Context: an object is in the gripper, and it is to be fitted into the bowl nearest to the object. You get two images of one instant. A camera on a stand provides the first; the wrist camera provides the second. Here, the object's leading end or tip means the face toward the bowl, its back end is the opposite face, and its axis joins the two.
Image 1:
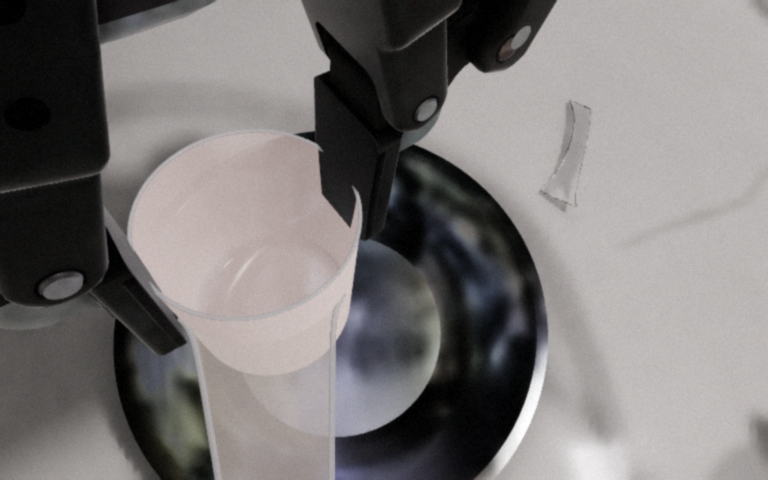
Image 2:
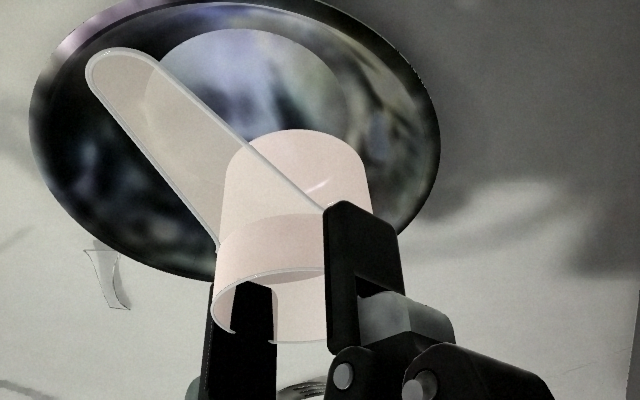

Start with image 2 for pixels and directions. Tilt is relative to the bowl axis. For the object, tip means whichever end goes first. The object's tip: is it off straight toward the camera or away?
Toward, by 7°.

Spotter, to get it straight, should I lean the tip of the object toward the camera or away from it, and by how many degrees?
Away from the camera, 7°

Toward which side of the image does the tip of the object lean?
Left

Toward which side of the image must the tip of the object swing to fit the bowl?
Right

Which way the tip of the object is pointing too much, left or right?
It points too much to the left.

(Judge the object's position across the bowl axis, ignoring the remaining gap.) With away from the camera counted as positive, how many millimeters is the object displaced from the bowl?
-7.0 mm

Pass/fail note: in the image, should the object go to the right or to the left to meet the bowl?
To the left
